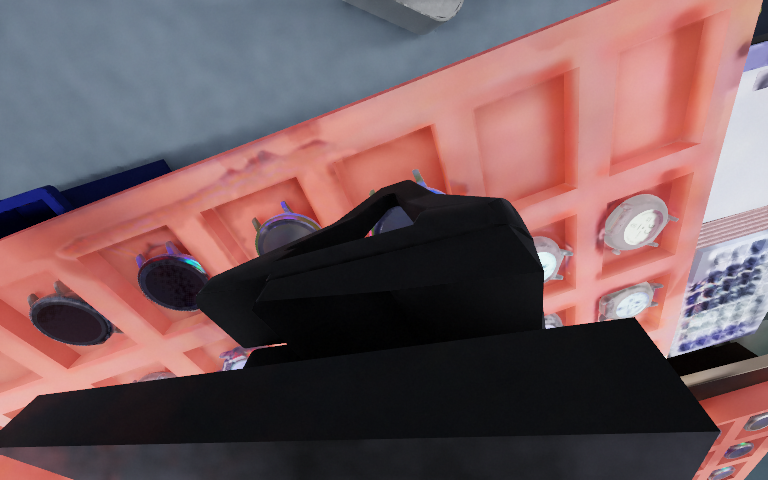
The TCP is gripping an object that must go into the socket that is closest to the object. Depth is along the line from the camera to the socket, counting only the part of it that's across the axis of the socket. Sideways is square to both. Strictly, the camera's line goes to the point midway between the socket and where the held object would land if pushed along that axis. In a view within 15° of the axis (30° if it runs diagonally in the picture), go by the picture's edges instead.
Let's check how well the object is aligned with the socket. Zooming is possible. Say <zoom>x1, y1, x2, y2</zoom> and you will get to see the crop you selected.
<zoom>240, 50, 500, 310</zoom>
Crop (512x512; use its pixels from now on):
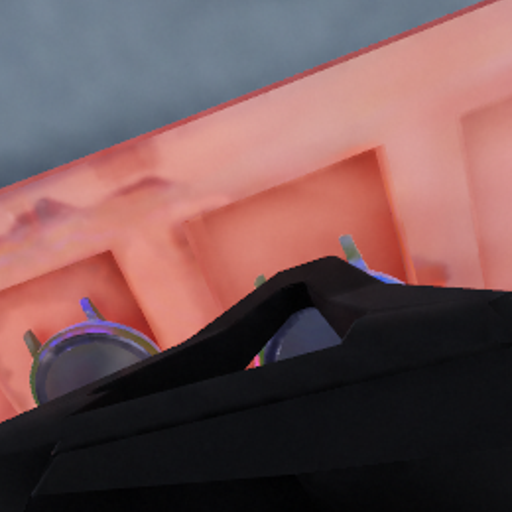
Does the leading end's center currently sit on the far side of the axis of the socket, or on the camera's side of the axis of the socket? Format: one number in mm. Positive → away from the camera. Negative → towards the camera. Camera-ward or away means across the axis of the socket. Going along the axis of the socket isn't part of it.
0
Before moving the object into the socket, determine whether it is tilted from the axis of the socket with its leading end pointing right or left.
right
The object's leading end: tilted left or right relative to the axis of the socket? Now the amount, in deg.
right, 7.1°
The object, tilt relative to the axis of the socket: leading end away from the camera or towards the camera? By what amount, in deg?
towards, 0.5°
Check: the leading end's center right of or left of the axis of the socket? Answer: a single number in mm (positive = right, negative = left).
+1
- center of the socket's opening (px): (318, 296)
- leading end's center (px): (344, 342)
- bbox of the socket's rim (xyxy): [177, 142, 435, 419]
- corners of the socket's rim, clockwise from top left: (177, 223), (385, 142), (435, 357), (264, 419)
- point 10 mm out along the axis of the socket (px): (324, 308)
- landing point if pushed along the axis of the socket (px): (320, 296)
